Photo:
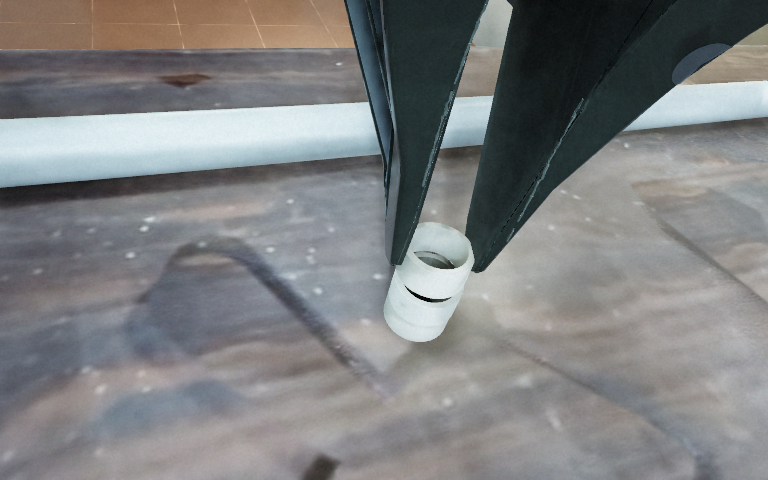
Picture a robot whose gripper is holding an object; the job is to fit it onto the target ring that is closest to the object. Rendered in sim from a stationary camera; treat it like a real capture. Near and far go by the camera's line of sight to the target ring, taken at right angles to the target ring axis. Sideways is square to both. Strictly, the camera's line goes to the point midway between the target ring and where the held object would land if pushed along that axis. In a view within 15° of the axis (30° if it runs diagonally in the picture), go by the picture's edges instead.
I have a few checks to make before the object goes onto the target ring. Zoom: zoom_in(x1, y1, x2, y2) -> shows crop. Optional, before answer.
zoom_in(370, 190, 490, 310)
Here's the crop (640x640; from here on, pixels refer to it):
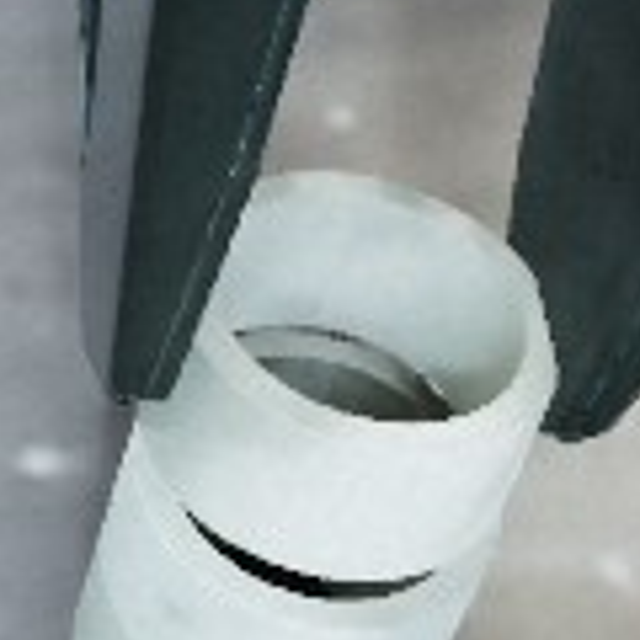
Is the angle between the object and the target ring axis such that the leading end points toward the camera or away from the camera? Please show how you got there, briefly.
If it were straight, the object would be seen about 42° from end-on
It's seen about 45° from end-on
Its rear end leans 45 - 42 = 3° away from the camera, so its leading end points toward the camera
=> toward
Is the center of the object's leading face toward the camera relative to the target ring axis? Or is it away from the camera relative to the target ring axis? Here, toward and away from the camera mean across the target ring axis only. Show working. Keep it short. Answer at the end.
Leading end at [322, 434], target ring at [318, 474]
Gap along the axis ≈ 1.5 mm
Pushed straight on, it lands at [315, 451]
Its miss has a component of 19.4 px away from the camera
Scale that way ≈ 13.48 px/mm
Offset = 19.4 / 13.48 = 1.4 mm
=> away
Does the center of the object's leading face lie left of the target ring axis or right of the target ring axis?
left
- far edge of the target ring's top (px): [369, 346]
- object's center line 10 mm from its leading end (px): [368, 309]
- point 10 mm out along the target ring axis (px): [365, 359]
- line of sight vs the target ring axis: 41°
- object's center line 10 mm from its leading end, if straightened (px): [368, 317]
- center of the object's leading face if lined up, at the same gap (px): [325, 457]
